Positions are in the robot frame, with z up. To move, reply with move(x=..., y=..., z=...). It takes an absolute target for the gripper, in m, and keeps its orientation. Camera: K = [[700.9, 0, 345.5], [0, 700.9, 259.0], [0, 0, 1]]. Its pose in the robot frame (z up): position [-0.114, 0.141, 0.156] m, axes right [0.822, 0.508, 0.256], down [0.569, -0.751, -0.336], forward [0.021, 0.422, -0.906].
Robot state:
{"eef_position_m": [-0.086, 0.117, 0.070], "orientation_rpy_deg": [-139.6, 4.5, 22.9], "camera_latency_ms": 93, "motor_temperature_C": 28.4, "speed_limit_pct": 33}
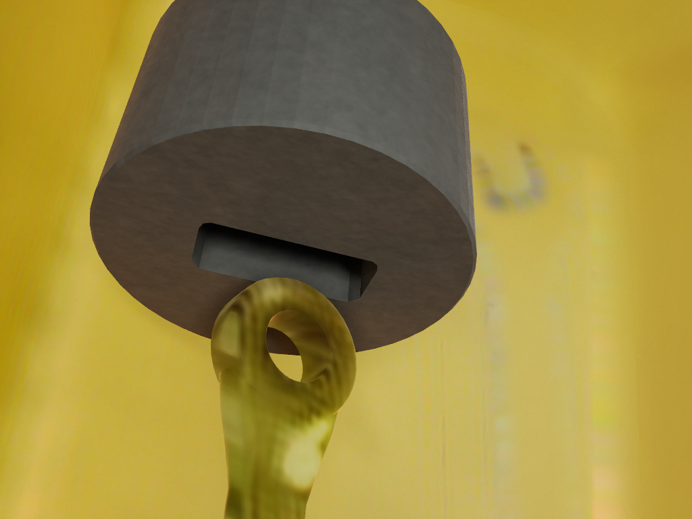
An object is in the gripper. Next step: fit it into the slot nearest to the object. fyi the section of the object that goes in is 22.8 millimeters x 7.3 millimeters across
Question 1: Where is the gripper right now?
[-0.086, 0.117, 0.070]
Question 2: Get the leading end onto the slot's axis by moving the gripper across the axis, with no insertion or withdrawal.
move(x=-0.089, y=0.117, z=0.074)
